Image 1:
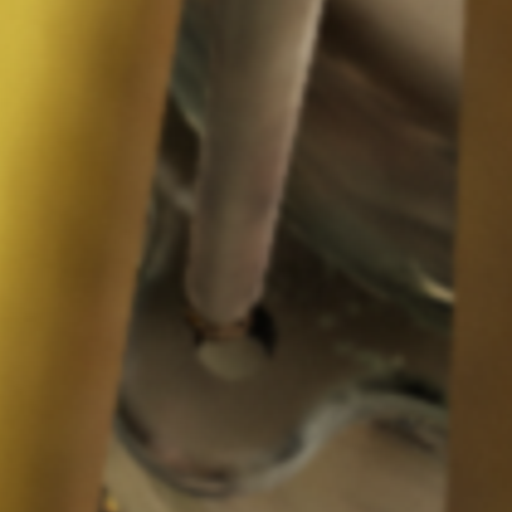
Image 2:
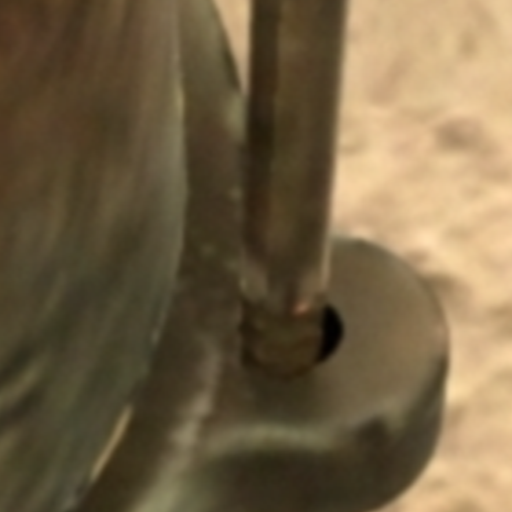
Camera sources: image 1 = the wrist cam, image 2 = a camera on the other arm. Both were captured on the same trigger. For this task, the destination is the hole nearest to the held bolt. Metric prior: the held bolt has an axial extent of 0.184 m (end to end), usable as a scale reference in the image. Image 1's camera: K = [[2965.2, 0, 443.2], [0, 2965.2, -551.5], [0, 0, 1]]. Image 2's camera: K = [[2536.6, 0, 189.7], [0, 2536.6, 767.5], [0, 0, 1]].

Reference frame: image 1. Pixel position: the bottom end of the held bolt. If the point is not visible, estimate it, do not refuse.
(219, 307)
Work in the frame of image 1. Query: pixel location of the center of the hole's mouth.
(235, 337)
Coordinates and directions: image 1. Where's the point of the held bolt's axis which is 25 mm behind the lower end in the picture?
(232, 227)
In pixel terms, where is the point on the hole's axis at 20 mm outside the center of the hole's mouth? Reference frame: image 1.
(245, 264)
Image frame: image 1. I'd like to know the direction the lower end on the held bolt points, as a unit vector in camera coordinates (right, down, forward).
[-0.10, 0.47, 0.88]
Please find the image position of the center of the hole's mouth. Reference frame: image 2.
(297, 331)
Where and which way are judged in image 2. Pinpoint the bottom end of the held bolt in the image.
(278, 353)
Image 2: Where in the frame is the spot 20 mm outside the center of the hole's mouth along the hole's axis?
(301, 123)
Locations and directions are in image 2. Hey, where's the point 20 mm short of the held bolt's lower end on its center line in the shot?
(291, 139)
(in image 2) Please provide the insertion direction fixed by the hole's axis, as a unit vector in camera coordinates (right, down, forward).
[0.03, 0.45, 0.89]
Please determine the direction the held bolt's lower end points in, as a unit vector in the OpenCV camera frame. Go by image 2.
[-0.01, 0.47, 0.88]
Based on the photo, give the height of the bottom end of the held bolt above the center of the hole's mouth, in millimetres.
0.4 mm
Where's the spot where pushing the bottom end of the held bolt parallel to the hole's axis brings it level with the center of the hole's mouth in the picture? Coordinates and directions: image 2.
(278, 357)
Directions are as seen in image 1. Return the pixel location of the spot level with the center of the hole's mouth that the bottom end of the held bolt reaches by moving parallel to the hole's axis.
(219, 309)
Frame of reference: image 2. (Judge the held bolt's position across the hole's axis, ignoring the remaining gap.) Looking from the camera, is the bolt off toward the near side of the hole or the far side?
Near side
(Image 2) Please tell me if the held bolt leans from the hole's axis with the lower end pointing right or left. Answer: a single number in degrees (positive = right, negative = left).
-2
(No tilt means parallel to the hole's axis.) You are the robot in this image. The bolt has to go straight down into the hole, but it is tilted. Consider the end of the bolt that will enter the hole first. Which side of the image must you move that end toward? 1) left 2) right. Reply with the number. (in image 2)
2
